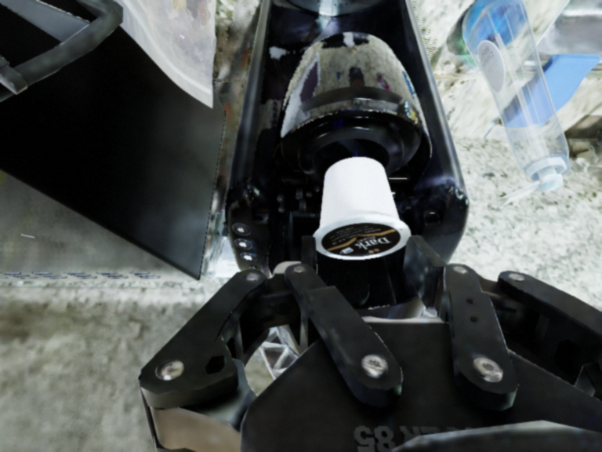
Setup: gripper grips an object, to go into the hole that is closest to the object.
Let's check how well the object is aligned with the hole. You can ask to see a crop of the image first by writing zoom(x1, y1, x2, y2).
zoom(290, 130, 450, 290)
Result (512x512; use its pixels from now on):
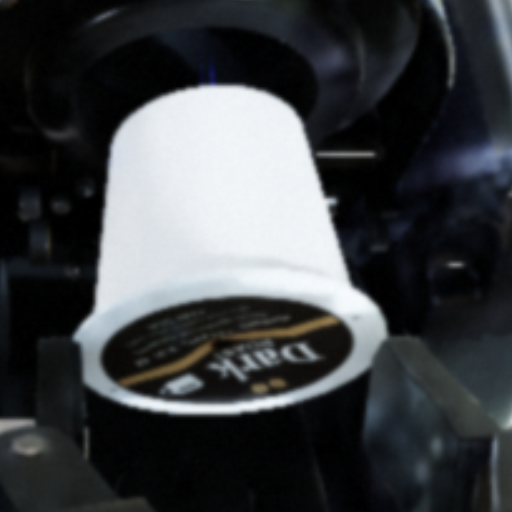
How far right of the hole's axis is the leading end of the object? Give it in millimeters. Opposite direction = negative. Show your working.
Leading end at [205, 149], hole at [191, 106]
Gap along the axis ≈ 9.8 mm
Pushed straight in, it lands at [203, 106]
Its miss has a component of 11.6 px right
Scale that way ≈ 5.27 px/mm
Offset = 11.6 / 5.27 = 2.2 mm
Answer: 2.2
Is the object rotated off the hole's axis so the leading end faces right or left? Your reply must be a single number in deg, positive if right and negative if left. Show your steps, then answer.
Leading end at [205, 149]
30 mm back along its center line: [219, 288]
If it were straight, that would be at [214, 295]
The difference has a component of 4.7 px right
At about 5.8 px/mm, that's 4.7 / 5.8 = 0.8 mm
Its rear end leans asin(0.8 / 30) = 2° that way, so its leading end points left
Answer: -2
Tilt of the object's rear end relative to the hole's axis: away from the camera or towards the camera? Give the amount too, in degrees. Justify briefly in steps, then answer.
If it were straight, the object would be seen about 58° from end-on
It's seen about 53° from end-on
Its rear end leans 58 - 53 = 5° towards the camera, so its leading end points away from the camera
Answer: towards, 5 deg
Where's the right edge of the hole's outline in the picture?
[317, 94]
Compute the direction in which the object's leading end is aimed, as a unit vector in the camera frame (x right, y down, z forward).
[0.00, -0.88, 0.47]
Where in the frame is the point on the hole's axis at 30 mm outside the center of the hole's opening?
[199, 245]
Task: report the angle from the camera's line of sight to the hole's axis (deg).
56 deg
